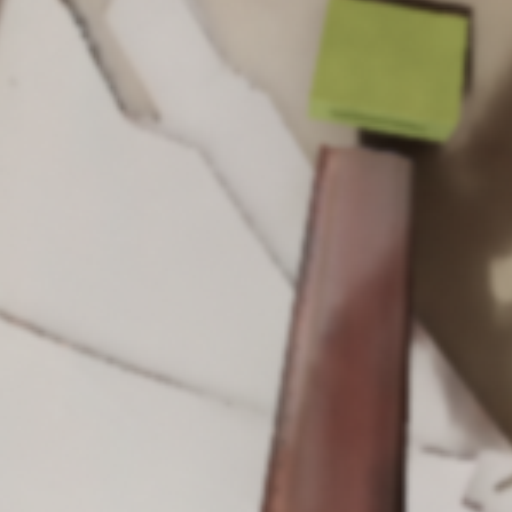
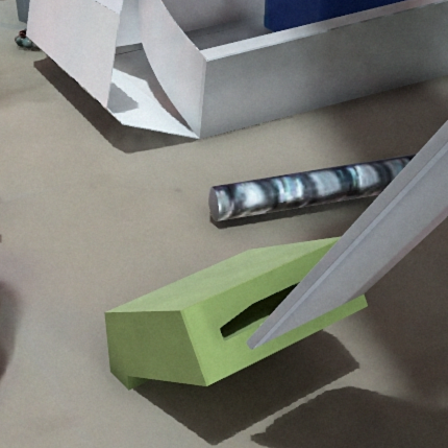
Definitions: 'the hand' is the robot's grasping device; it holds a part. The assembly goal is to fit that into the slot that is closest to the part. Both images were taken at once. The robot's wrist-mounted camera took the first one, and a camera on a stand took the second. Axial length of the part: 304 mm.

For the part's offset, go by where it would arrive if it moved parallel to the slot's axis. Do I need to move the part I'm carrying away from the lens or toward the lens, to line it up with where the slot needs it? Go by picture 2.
I need to move it away from the lens.
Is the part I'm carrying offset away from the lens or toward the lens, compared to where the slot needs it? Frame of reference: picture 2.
It's offset toward the lens.
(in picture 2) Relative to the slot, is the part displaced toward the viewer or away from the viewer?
Toward the viewer
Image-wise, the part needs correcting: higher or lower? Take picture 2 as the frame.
Higher
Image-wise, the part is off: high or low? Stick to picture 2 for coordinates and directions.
Low
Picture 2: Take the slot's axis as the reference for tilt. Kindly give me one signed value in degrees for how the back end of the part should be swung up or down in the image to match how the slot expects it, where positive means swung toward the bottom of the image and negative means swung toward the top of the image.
+25.7°
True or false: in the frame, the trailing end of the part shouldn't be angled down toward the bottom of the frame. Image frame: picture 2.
False
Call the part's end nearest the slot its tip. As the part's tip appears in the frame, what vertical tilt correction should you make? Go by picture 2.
Tip tilted up
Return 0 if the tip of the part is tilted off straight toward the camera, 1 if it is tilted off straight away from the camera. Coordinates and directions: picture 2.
1
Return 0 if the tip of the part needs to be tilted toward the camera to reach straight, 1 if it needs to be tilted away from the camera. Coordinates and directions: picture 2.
0
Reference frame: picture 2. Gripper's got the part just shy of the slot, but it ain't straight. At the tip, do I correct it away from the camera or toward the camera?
Toward
